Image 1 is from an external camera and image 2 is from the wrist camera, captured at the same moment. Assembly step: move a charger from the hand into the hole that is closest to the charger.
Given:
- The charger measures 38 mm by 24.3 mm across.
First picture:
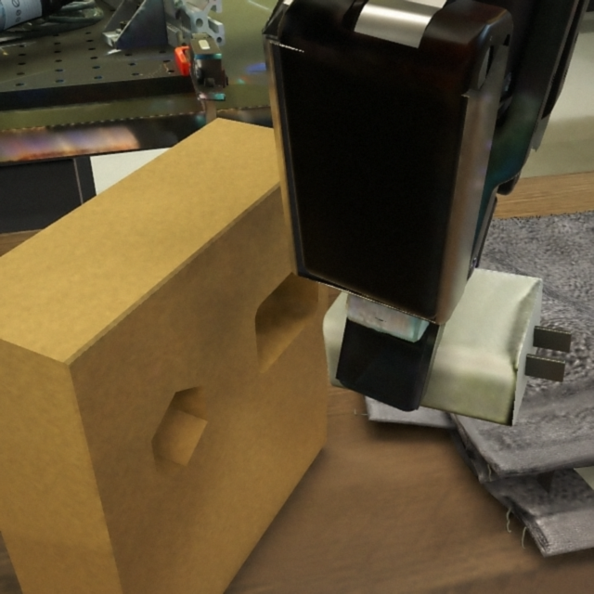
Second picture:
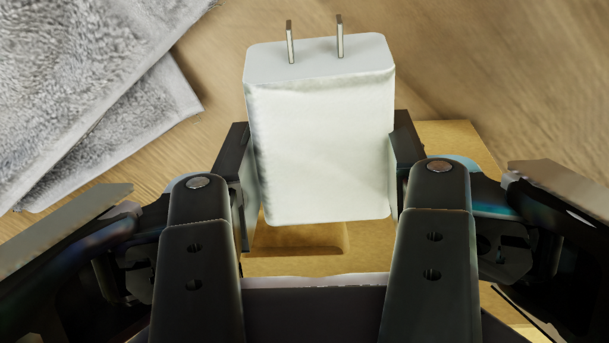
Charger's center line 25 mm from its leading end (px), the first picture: (437, 333)
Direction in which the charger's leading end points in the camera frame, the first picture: [-0.91, -0.16, 0.39]
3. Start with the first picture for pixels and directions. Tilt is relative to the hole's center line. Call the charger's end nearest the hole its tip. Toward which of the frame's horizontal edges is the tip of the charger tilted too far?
Toward the bottom edge
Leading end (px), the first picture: (347, 317)
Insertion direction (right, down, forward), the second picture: [0.03, 0.83, 0.56]
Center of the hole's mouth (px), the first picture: (289, 310)
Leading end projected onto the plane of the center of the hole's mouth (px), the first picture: (269, 294)
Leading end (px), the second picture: (326, 198)
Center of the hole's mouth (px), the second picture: (292, 231)
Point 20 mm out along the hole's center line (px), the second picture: (290, 186)
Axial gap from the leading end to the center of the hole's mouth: 24.7 mm
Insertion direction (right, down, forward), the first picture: [-0.88, -0.26, 0.39]
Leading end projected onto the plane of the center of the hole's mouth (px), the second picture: (326, 256)
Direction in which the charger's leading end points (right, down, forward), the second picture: [0.09, 0.78, 0.62]
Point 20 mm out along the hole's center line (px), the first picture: (348, 328)
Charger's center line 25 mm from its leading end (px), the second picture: (321, 132)
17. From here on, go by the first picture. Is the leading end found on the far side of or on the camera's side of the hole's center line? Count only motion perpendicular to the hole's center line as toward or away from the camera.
Camera's side
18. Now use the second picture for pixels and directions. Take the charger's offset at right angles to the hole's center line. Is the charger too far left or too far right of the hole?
right
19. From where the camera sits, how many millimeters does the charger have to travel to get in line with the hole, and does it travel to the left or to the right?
11.6 mm, to the left
